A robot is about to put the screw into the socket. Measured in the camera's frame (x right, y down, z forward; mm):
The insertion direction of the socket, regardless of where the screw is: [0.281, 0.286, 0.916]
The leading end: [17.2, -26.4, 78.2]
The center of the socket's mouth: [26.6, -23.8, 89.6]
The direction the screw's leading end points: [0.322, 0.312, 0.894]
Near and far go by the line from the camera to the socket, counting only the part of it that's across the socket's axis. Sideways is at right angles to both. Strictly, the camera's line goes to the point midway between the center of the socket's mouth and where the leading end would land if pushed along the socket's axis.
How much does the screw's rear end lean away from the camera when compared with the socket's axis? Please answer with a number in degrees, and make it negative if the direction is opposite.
+2
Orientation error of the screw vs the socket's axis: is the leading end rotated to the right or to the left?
Right
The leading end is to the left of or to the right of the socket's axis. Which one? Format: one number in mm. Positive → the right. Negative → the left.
-6
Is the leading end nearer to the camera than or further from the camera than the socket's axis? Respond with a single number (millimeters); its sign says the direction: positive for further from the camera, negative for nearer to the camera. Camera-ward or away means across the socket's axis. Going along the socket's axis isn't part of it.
-1
